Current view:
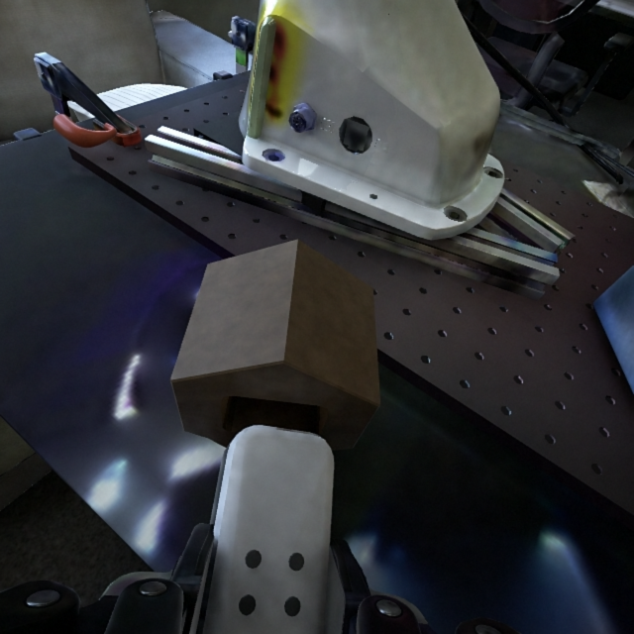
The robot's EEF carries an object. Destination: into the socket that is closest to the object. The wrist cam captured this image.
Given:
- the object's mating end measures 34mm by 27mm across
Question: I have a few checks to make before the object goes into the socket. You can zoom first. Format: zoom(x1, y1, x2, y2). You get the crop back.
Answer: zoom(70, 274, 430, 634)
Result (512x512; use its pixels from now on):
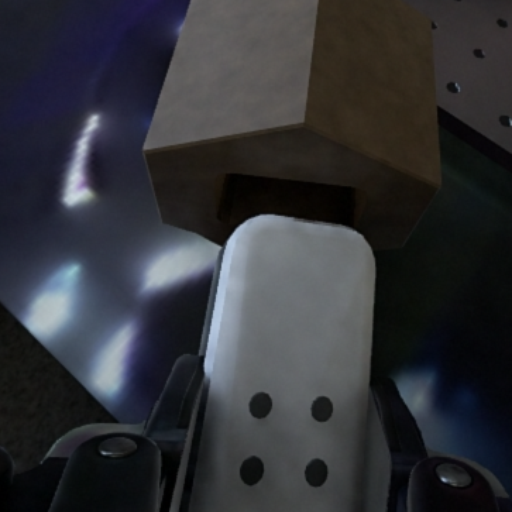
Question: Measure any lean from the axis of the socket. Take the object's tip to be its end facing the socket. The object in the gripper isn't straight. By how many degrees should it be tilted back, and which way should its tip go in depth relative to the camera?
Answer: 11.5°, tip away from the camera
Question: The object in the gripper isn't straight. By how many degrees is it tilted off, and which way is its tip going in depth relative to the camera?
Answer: 11.5°, tip toward the camera
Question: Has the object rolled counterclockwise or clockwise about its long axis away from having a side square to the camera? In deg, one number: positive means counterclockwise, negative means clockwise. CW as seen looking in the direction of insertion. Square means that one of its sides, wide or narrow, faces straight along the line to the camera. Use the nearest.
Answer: -12.0
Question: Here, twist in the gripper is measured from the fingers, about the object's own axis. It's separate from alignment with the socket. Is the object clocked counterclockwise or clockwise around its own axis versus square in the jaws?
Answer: clockwise
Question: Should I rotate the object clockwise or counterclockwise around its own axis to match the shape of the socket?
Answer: counterclockwise
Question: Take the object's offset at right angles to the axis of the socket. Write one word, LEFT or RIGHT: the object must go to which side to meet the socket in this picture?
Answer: LEFT
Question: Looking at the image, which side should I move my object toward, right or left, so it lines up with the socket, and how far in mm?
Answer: Left, 2.7 mm
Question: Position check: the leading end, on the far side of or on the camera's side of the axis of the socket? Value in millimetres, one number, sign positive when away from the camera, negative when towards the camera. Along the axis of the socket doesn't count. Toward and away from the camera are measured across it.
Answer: -6.3
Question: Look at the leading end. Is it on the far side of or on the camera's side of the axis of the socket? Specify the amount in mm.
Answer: camera's side, 6.3 mm
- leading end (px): [297, 227]
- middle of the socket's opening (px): [289, 207]
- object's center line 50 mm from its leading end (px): [267, 482]
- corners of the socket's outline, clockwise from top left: [213, 170], [372, 189], [351, 237], [216, 222]
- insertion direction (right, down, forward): [0.05, -0.77, 0.63]
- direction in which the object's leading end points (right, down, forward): [0.08, -0.88, 0.47]
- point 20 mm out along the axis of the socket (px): [279, 286]
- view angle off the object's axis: 79.3 deg
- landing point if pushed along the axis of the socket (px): [301, 197]
